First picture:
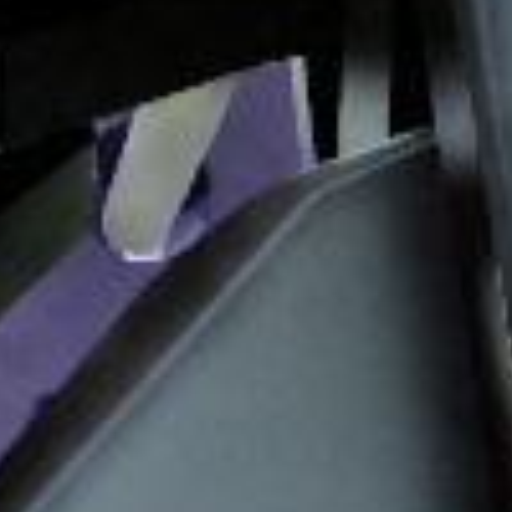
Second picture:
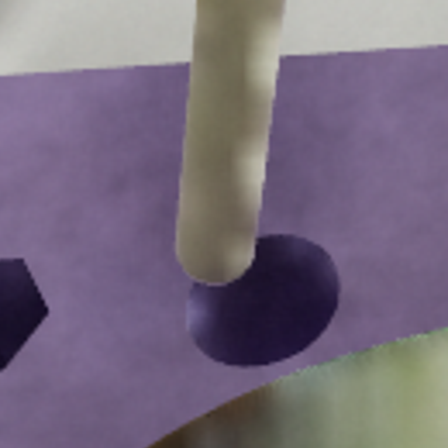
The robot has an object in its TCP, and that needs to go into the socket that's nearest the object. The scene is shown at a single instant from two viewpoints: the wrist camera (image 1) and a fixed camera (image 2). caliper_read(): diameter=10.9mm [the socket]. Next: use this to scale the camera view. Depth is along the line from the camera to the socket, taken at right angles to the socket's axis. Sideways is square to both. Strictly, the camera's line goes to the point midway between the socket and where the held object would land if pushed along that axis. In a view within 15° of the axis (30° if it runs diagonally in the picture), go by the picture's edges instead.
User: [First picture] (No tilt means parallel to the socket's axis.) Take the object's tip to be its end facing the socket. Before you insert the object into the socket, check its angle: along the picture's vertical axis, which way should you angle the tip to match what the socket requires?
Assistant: Up
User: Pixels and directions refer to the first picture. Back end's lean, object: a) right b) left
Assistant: a
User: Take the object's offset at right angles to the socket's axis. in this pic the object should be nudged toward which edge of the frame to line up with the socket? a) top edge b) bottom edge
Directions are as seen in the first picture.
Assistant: a
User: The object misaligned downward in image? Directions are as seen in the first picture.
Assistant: Yes
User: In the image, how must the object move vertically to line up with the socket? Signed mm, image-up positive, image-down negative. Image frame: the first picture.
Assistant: +2 mm
